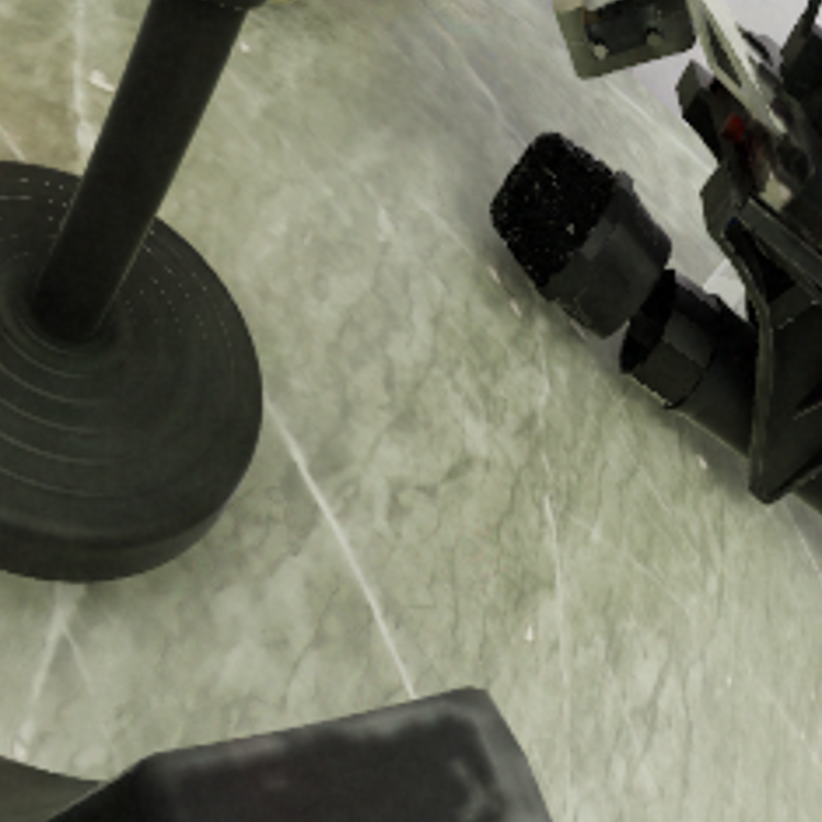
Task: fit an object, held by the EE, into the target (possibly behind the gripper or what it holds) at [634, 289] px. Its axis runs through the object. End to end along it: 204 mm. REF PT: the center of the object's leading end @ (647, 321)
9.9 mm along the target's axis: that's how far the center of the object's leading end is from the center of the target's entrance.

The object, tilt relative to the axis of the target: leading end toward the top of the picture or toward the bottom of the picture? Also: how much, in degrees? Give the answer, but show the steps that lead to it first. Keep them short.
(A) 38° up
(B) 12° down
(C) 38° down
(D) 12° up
Leading end at (647, 321)
30 mm back along its center line: (710, 364)
If it were straight, that would be at (702, 384)
The difference has a component of 18.9 px toward the top of the picture
At about 2.99 px/mm, that's 18.9 / 2.99 = 6.3 mm
Its back end leans asin(6.3 / 30) = 12° that way, so its leading end points toward the bottom of the picture
Final answer: B

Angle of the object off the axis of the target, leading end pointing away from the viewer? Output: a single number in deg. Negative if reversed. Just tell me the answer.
-8
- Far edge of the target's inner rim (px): (626, 280)
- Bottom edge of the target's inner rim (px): (598, 337)
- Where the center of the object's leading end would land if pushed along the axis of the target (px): (627, 300)
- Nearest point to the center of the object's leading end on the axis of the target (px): (654, 310)
